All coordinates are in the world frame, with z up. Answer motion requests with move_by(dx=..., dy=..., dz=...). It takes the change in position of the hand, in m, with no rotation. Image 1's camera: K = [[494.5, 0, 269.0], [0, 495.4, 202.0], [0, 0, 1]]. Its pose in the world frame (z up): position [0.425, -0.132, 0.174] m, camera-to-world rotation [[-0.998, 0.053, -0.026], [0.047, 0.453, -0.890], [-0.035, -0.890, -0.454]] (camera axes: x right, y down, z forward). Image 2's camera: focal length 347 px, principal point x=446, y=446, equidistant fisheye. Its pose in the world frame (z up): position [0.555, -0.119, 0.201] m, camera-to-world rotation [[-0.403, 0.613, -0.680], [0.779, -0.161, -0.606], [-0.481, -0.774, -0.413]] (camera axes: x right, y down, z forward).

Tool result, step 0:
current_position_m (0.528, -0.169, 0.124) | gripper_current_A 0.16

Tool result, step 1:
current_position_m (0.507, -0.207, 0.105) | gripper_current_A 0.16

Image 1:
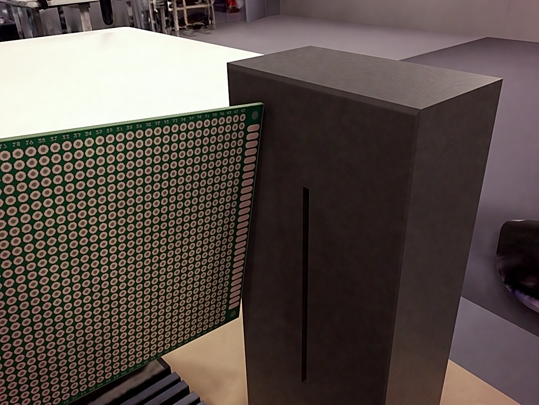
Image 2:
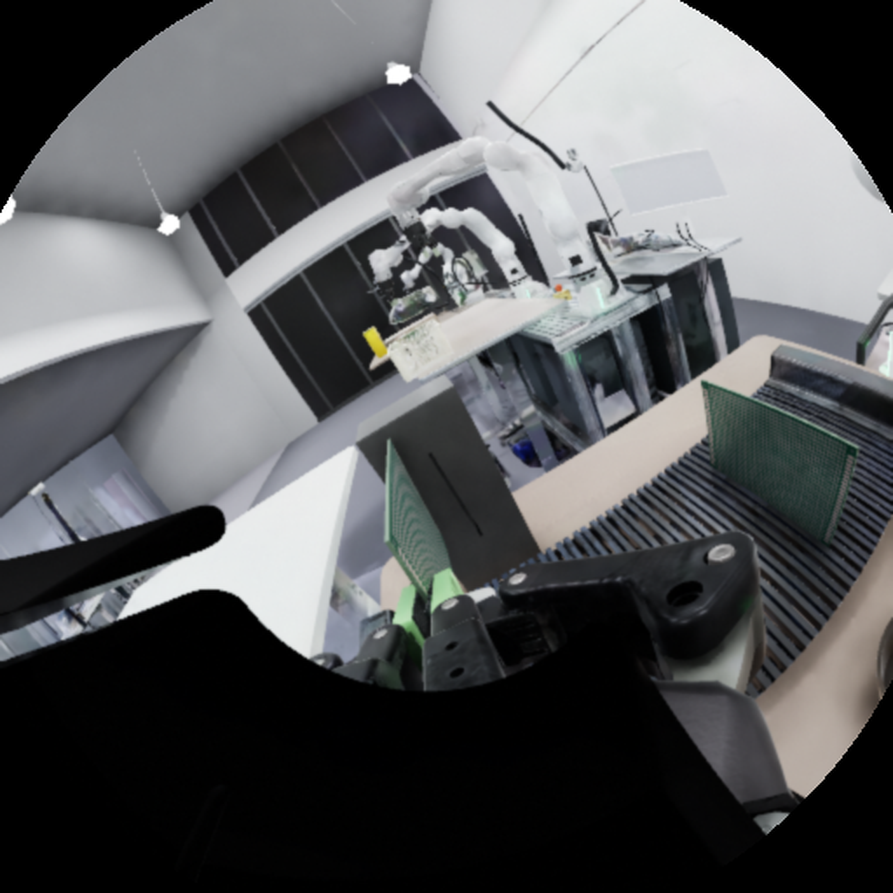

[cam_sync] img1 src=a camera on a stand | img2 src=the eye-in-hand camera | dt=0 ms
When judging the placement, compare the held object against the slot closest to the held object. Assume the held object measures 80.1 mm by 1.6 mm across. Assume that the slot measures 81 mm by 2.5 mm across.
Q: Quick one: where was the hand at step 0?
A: (0.528, -0.169, 0.124)

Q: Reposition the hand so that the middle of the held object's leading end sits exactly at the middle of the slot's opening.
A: move_by(dx=-0.017, dy=0.012, dz=-0.024)
